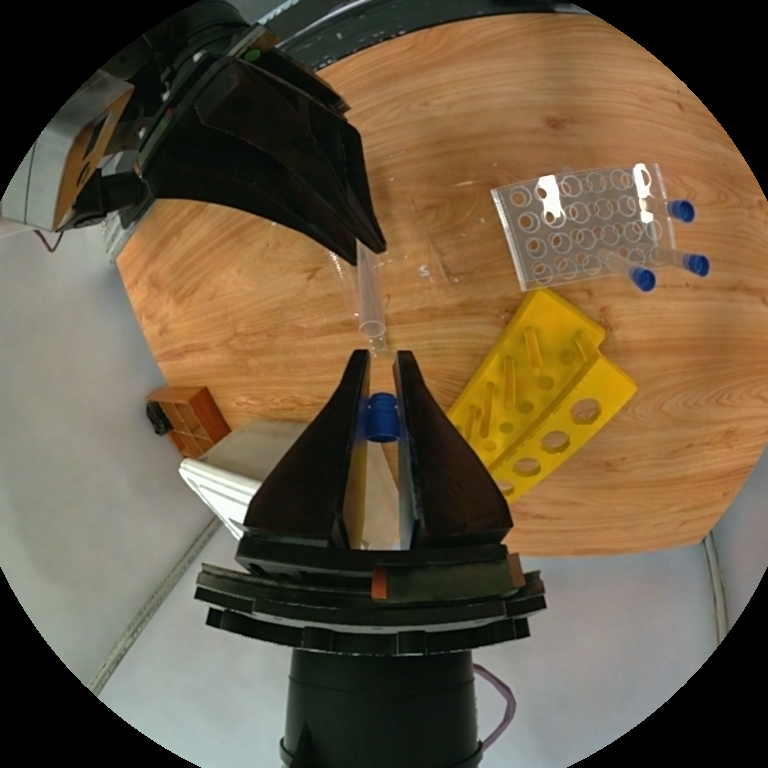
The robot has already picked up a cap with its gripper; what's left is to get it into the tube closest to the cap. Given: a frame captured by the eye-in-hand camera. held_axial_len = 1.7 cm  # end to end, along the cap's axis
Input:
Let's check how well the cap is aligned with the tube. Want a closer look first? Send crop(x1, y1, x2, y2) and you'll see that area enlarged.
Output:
crop(280, 250, 510, 480)
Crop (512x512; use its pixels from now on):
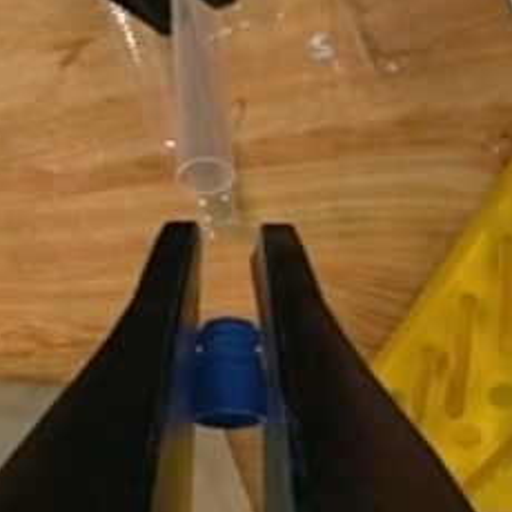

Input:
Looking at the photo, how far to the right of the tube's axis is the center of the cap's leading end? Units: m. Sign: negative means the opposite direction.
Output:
0.002

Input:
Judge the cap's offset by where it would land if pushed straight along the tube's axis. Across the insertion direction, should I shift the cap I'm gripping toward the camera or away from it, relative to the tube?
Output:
I should shift it away from the camera.

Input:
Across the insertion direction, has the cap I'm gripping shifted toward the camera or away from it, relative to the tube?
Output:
It has shifted toward the camera.

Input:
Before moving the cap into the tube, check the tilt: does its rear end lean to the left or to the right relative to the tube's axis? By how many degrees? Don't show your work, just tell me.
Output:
Left, 4 degrees

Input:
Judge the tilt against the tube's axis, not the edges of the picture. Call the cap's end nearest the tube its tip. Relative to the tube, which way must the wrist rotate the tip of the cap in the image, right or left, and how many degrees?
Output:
Left, 4 degrees

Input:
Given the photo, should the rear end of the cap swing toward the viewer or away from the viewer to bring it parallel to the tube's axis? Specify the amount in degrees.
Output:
Toward, 1 degree
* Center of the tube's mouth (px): (205, 177)
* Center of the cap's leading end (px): (228, 326)
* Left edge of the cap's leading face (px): (196, 327)
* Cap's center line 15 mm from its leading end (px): (229, 410)
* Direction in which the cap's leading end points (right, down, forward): [-0.01, -0.91, 0.42]
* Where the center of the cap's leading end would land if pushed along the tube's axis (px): (215, 163)
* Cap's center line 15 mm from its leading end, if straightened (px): (235, 410)
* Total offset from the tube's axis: 0.005 m
